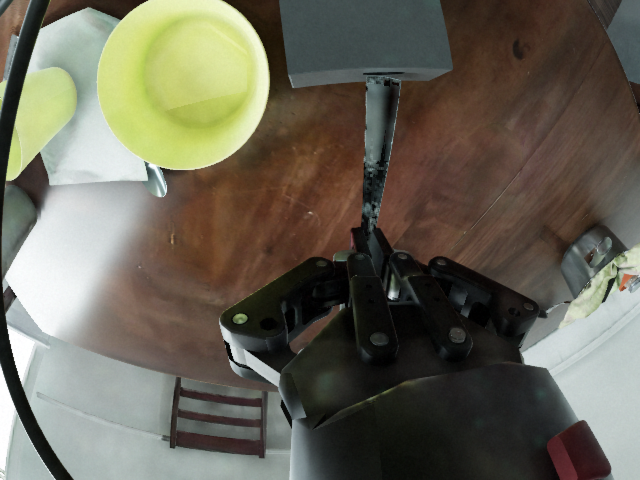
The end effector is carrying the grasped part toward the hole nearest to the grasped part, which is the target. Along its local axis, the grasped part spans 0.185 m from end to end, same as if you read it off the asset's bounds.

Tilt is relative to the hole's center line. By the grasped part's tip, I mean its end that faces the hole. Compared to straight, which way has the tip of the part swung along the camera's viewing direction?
Toward the camera
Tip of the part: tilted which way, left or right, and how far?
11° to the right
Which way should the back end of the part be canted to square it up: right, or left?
It should be canted right.
